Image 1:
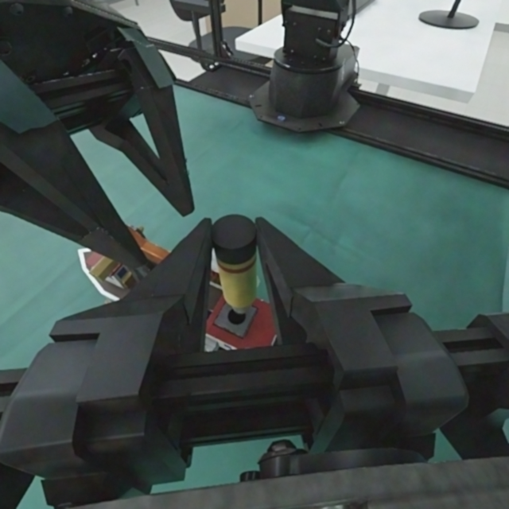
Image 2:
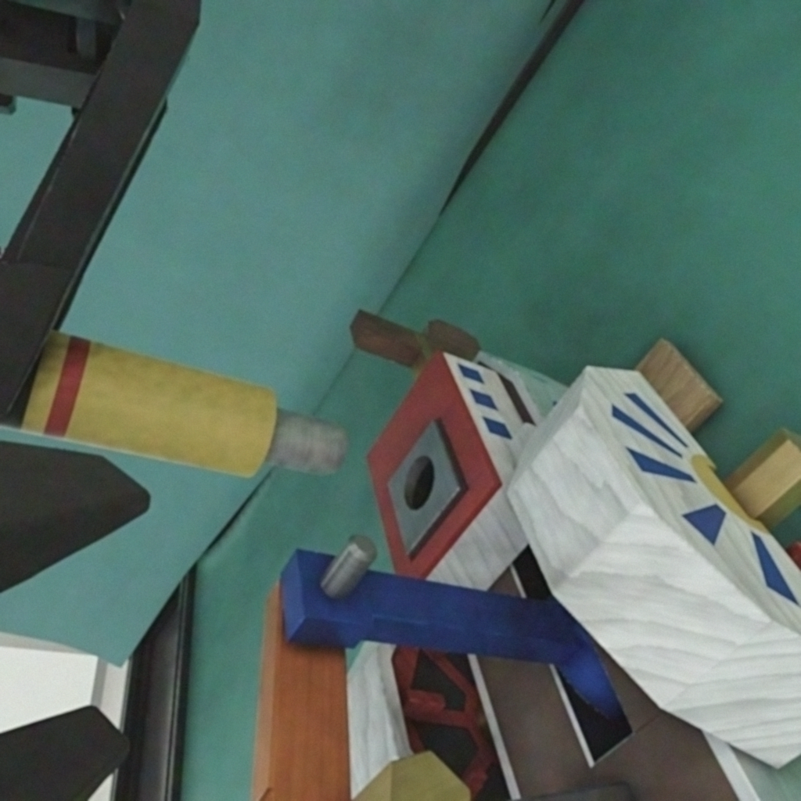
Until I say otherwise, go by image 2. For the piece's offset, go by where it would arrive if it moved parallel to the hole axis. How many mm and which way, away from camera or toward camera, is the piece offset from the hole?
5 mm away from the camera.
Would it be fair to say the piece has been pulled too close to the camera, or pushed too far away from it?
pushed
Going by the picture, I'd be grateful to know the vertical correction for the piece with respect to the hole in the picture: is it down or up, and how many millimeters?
Down, 3 mm
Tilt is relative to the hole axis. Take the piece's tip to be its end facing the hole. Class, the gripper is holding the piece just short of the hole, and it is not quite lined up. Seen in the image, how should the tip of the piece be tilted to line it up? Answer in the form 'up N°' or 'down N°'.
down 2°
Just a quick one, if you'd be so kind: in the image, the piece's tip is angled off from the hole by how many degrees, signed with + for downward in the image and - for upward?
-2°
